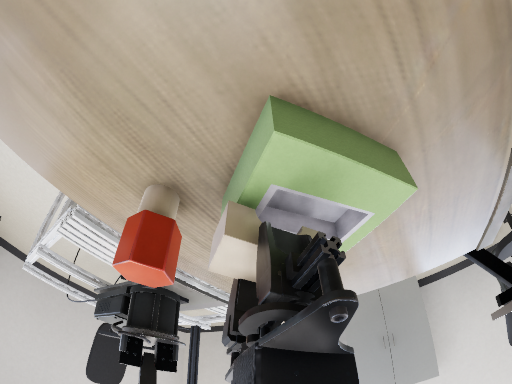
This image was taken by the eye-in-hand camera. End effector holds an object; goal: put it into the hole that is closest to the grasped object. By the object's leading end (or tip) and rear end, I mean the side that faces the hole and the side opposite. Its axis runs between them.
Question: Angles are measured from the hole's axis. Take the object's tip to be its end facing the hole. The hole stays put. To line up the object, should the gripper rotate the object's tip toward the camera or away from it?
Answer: Rotate the tip 15° toward the camera.
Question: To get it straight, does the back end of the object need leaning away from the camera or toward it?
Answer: Away from the camera
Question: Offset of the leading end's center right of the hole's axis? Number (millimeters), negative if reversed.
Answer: -29.1
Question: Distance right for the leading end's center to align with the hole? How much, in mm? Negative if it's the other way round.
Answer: 29.1
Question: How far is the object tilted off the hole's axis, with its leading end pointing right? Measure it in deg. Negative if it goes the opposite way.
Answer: -1
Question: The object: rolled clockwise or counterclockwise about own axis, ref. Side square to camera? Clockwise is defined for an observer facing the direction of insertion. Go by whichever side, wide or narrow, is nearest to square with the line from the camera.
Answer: clockwise
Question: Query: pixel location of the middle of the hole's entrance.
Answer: (313, 219)
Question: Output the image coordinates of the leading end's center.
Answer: (268, 234)
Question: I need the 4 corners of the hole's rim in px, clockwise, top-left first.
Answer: (277, 188), (368, 214), (338, 240), (254, 223)
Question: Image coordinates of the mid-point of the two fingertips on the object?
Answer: (267, 249)
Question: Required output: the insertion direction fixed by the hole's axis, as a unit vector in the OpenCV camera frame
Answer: [-0.01, -0.73, 0.68]
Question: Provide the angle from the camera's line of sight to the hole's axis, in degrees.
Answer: 55°
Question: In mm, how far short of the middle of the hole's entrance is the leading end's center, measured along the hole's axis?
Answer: 9.8 mm
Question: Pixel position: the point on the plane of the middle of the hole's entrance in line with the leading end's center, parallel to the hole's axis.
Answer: (268, 221)
